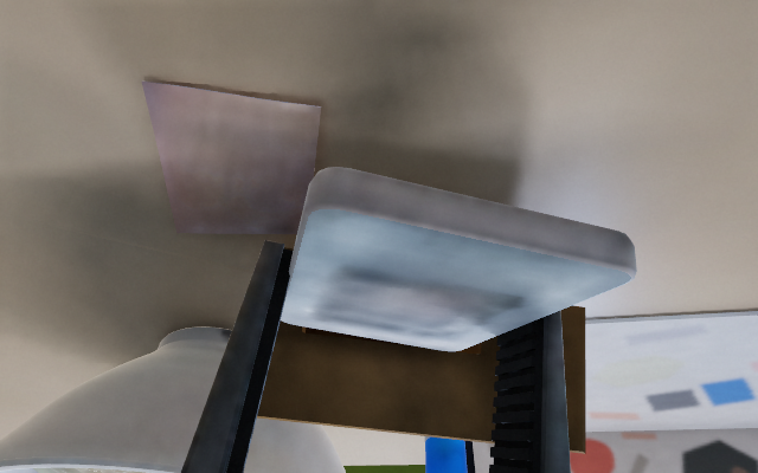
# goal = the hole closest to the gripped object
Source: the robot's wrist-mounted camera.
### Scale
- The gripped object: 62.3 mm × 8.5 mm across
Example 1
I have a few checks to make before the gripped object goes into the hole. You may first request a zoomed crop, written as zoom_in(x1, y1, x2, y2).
zoom_in(160, 80, 530, 450)
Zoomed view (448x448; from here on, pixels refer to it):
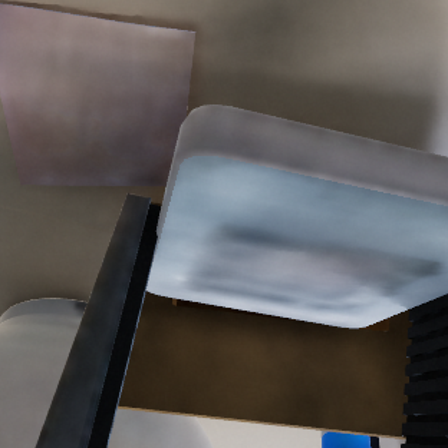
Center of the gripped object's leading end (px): (255, 298)
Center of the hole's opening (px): (283, 302)
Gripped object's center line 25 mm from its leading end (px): (278, 277)
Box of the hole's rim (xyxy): [171, 272, 390, 332]
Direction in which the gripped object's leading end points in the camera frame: [-0.24, 0.36, 0.90]
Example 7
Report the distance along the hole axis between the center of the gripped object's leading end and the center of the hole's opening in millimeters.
Can't tell exactly from nearly end-on: roughly 0 to 15 mm. A side view would settle it.
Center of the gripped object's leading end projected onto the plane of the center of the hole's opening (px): (253, 299)
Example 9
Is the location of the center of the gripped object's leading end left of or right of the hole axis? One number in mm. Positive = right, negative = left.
-8.6
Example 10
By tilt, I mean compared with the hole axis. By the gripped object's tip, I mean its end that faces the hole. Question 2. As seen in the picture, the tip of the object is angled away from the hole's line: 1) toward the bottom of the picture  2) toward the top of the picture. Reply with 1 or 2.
1
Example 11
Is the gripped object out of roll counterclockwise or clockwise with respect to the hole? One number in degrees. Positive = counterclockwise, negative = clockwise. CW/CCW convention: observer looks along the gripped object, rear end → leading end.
-2
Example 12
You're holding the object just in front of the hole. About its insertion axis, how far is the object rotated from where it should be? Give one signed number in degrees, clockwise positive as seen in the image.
+2°
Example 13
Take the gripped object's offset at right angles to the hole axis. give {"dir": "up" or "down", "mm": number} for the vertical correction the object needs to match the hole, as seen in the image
{"dir": "down", "mm": 0.7}
